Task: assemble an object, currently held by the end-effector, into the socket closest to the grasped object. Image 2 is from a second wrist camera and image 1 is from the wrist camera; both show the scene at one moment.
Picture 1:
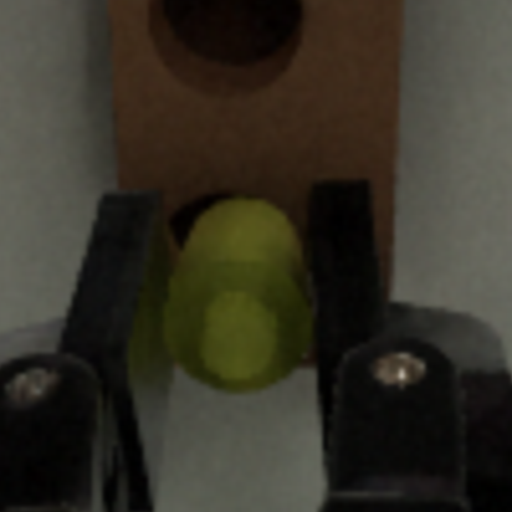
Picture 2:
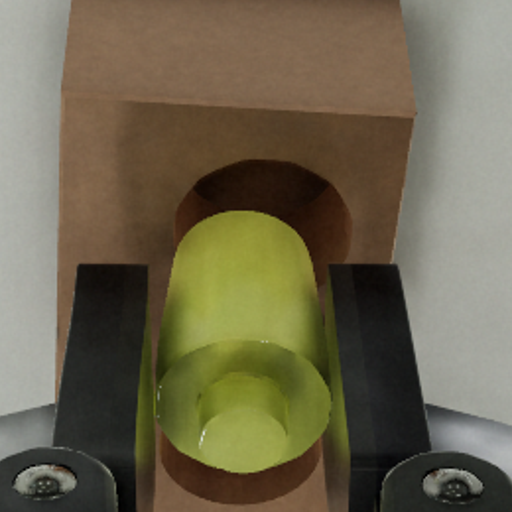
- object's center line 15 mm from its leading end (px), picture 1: (240, 296)
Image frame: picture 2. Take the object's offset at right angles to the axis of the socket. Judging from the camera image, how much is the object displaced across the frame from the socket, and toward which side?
2.4 mm toward the left
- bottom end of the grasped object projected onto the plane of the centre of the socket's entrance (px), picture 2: (241, 250)
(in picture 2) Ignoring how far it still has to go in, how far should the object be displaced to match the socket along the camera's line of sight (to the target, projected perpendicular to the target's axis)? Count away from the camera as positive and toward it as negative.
-2.4 mm
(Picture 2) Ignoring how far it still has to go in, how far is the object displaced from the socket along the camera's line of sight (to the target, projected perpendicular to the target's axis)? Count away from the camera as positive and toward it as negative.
+2.4 mm
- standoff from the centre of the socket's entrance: 2.5 mm
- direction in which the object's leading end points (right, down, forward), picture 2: [-0.02, -0.62, 0.79]
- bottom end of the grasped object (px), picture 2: (241, 264)
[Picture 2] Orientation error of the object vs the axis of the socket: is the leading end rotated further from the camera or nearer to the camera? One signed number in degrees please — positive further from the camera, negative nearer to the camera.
1
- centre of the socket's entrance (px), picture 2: (262, 233)
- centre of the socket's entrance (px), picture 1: (229, 260)
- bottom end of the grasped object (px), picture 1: (244, 250)
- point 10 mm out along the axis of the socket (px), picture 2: (264, 289)
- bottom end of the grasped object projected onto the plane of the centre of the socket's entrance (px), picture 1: (244, 243)
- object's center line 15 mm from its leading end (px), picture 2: (242, 351)
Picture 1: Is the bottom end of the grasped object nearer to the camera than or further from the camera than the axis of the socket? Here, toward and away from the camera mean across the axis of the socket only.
nearer
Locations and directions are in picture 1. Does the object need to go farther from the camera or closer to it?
Farther from the camera, by 2.9 mm.
